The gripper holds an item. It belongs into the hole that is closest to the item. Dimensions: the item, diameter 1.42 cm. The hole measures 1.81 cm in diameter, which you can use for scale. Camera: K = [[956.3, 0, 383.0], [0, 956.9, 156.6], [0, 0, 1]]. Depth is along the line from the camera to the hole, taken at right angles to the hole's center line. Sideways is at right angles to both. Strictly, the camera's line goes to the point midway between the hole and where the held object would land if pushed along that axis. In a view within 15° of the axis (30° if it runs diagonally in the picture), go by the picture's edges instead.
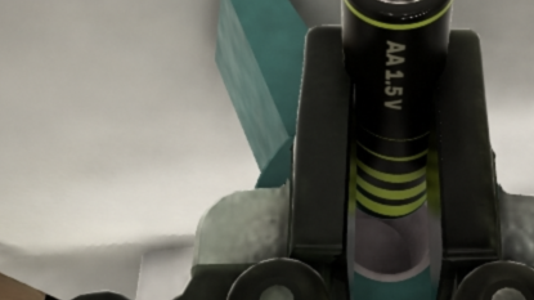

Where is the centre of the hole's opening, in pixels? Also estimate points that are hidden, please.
(385, 227)

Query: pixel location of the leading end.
(387, 188)

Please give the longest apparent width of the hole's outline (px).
99

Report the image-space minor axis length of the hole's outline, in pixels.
90

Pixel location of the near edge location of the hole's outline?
(364, 267)

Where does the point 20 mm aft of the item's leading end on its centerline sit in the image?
(391, 118)

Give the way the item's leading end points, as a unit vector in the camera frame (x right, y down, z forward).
[-0.02, 0.55, 0.83]

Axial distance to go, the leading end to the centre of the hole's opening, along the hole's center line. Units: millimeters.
16.8 mm

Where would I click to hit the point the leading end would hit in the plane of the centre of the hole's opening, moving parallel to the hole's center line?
(368, 226)

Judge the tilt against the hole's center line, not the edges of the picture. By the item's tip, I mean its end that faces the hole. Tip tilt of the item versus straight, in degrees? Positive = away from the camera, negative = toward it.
-2°

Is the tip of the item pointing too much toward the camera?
Yes

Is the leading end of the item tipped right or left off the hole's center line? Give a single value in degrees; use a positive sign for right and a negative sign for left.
13

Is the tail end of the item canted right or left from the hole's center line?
left

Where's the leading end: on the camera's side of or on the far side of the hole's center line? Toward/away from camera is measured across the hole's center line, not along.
camera's side

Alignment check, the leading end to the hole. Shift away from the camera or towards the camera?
away

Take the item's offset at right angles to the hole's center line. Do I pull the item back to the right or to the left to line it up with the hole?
right
